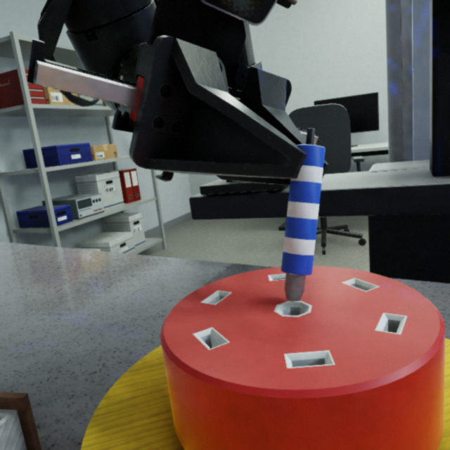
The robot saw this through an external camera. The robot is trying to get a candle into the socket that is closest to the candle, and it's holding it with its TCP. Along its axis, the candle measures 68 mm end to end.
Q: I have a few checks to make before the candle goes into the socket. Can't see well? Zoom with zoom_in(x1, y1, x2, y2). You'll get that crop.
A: zoom_in(230, 200, 360, 330)
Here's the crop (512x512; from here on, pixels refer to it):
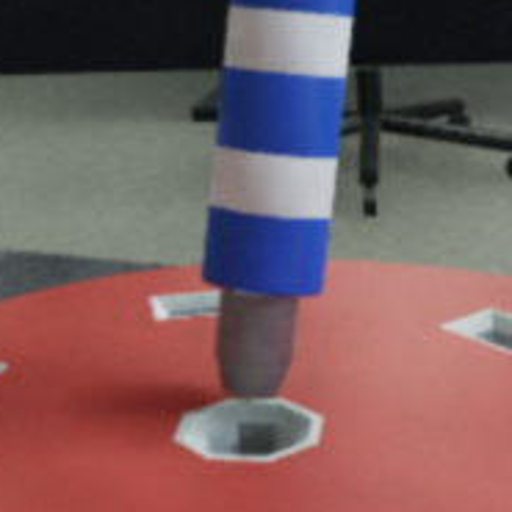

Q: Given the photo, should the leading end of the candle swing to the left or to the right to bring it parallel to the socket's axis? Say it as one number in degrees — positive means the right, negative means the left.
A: 10

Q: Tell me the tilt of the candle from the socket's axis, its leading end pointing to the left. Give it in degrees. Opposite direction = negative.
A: 10

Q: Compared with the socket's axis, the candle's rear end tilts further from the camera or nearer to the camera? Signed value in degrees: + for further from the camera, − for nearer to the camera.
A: 10

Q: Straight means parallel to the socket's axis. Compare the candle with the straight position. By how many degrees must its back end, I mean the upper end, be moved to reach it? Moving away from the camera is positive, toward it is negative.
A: -10°

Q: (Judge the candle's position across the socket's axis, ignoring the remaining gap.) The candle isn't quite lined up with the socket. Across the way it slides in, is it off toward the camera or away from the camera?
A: away

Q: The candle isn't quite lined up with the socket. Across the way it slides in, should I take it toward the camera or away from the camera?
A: toward
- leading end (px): (249,392)
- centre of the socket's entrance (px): (248,428)
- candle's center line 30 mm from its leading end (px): (280,100)
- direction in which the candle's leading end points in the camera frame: [-0.09, 0.99, 0.06]
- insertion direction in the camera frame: [0.11, 0.97, 0.21]
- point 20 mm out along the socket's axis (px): (233,236)
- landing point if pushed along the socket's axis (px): (250,407)
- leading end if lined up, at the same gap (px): (247,413)
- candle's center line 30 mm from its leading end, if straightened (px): (227,107)
